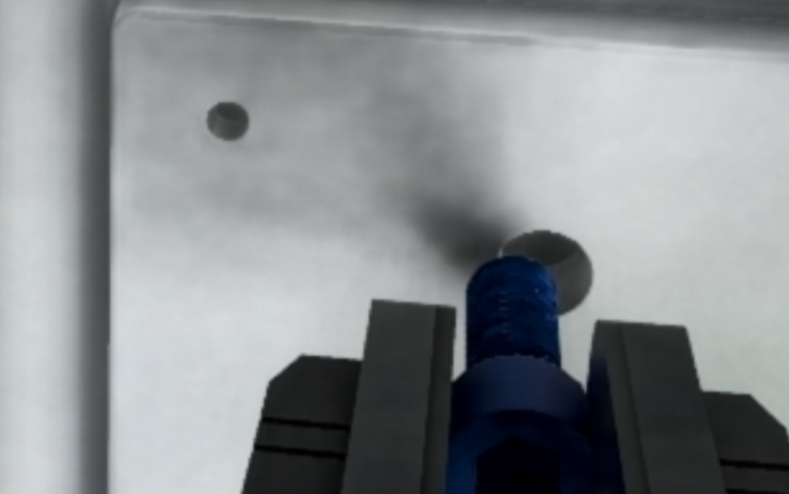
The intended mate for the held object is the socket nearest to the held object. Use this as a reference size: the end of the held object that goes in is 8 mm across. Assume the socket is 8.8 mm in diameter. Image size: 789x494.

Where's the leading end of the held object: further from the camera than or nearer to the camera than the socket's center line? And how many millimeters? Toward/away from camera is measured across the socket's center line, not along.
0.3 mm nearer
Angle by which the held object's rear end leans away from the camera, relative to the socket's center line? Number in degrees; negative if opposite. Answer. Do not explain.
-1
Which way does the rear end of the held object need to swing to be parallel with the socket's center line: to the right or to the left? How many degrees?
0°
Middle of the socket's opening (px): (541, 275)
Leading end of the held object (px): (510, 294)
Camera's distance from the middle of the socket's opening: 18.9 cm
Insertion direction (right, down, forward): [0.09, -0.41, 0.91]
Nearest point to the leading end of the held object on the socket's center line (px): (542, 297)
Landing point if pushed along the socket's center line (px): (510, 273)
